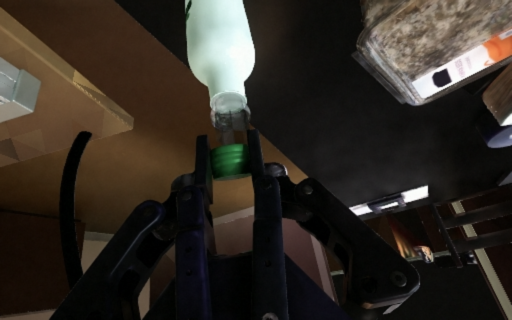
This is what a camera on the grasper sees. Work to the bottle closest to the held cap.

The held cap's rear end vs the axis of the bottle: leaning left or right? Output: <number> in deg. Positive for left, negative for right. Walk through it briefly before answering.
Leading end at [230, 148]
10 mm back along its center line: [232, 165]
If it were straight, that would be at [232, 163]
The difference has a component of 0.0 px right
At about 1.7 px/mm, that's 0.0 / 1.7 = 0.0 mm
Its rear end leans asin(0.0 / 10) = 0° that way
Answer: 0

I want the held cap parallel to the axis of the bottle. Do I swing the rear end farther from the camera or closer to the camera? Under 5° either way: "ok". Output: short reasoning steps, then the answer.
Leading end at [230, 148]
10 mm back along its center line: [232, 165]
If it were straight, that would be at [232, 163]
The difference has a component of 2.1 px farther from the camera
At about 0.74 px/mm, that's 2.1 / 0.74 = 2.8 mm
Its rear end leans asin(2.8 / 10) = 16° that way, so its leading end points closer to the camera
Answer: closer
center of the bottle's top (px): [233, 138]
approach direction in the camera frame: [-0.16, -0.89, 0.44]
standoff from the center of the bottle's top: 6.9 mm
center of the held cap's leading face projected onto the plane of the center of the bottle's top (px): [228, 139]
